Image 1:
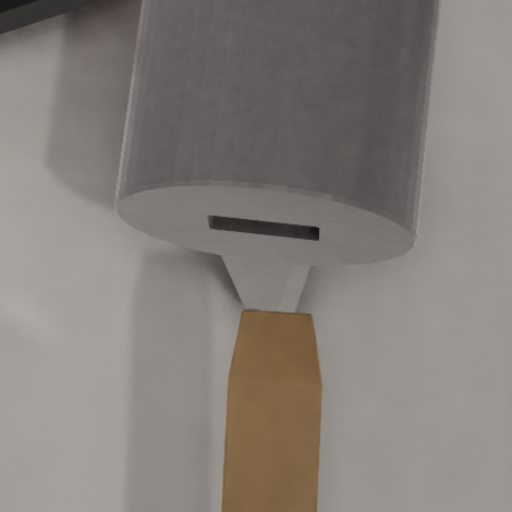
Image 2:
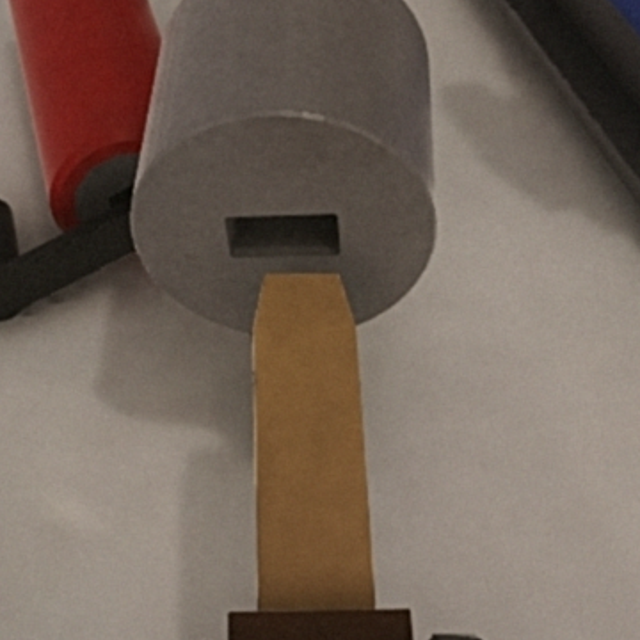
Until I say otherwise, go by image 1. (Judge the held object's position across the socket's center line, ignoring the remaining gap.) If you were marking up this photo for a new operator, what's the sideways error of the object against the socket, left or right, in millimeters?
Right, 3 mm

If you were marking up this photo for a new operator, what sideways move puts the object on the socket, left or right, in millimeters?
Left, 3 mm

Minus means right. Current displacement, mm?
-3 mm

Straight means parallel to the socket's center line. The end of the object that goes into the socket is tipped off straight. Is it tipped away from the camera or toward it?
toward

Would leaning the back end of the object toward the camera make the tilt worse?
No

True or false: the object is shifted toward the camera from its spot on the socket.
True

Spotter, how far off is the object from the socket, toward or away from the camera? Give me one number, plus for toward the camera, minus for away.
+5 mm

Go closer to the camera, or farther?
Farther.

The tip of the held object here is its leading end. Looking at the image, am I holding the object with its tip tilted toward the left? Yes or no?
Yes
